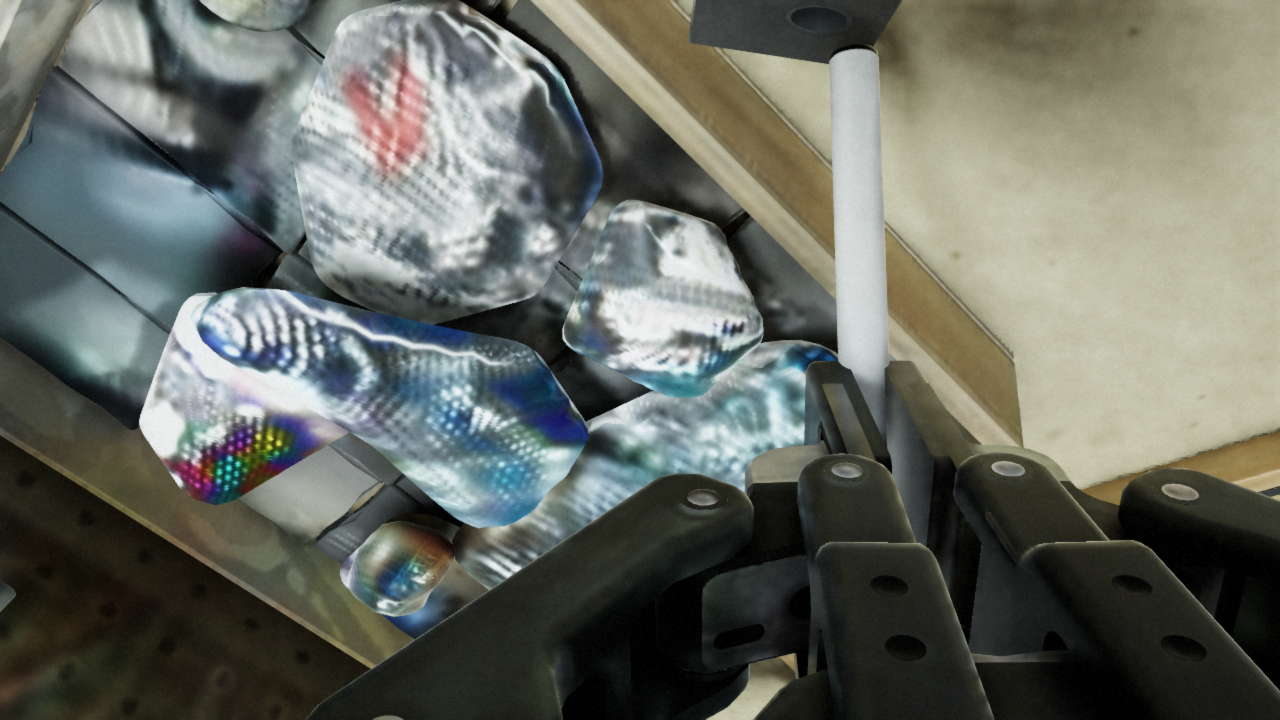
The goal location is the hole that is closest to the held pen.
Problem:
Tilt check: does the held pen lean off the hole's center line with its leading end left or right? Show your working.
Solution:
Leading end at (853, 52)
50 mm back along its center line: (863, 347)
If it were straight, that would be at (810, 344)
The difference has a component of 51.8 px right
At about 6.18 px/mm, that's 51.8 / 6.18 = 8.4 mm
Its back end leans asin(8.4 / 50) = 10° that way, so its leading end points left
Answer: Left

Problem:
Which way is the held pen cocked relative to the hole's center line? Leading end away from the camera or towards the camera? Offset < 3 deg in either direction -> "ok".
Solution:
ok

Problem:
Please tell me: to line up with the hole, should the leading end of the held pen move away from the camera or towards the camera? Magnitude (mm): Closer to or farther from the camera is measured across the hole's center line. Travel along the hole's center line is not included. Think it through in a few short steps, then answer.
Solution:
Leading end at (853, 52), hole at (819, 19)
Gap along the axis ≈ 3.3 mm
Pushed straight in, it lands at (856, 33)
Its miss has a component of 10.2 px away from the camera
Scale that way ≈ 2.5 px/mm
Offset = 10.2 / 2.5 = 4.1 mm
Answer: Towards, 4.1 mm
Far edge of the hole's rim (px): (818, 31)
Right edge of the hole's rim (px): (847, 22)
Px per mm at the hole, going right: 6.1
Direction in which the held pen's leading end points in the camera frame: [-0.01, -0.99, 0.10]
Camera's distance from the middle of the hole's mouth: 17.6 cm
